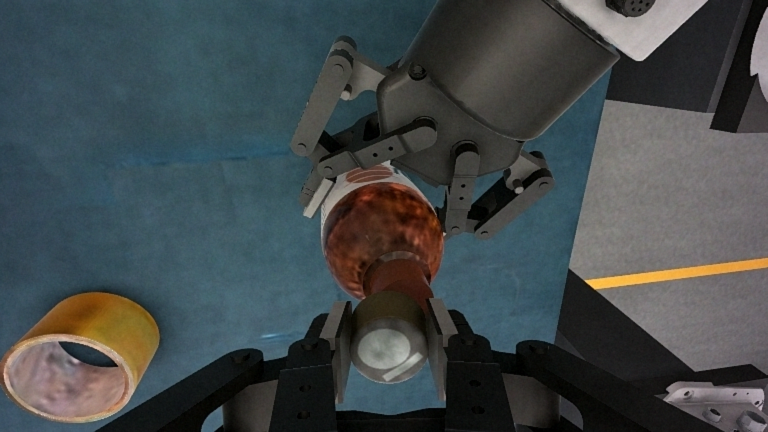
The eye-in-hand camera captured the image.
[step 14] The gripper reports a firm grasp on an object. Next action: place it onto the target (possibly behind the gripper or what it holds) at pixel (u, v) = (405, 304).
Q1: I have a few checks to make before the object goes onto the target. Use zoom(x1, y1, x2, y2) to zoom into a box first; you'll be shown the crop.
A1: zoom(300, 210, 470, 380)
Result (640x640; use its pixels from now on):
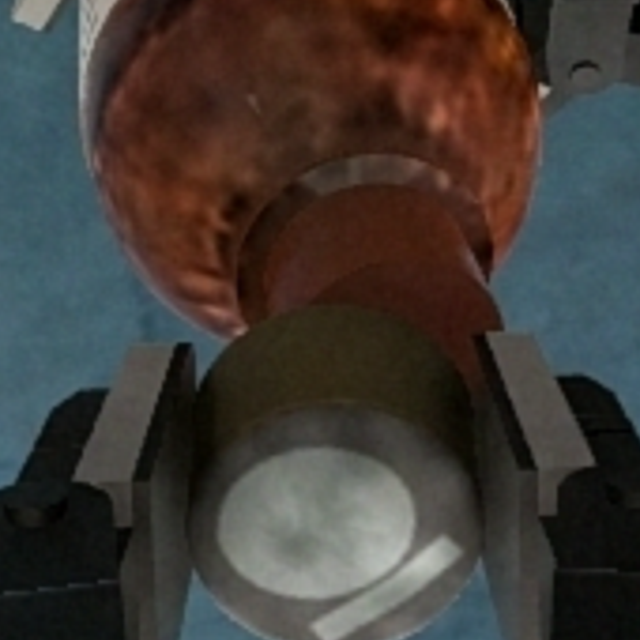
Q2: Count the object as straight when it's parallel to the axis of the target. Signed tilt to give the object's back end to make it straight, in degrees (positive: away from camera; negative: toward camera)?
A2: +7°
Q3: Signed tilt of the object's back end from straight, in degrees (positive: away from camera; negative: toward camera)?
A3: -7°
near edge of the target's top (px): (368, 263)
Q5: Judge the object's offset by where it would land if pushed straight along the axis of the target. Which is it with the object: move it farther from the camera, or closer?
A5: Move it closer to the camera, 3 mm.
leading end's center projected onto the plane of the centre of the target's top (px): (325, 404)
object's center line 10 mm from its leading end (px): (334, 485)
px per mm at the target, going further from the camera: 7.3
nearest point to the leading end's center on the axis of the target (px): (404, 378)
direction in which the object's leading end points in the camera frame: [-0.01, -0.31, 0.95]
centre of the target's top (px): (395, 355)
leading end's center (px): (332, 428)
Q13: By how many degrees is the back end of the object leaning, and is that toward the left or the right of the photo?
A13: 7°, toward the left.
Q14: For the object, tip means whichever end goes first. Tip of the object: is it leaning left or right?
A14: Right.
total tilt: 10°
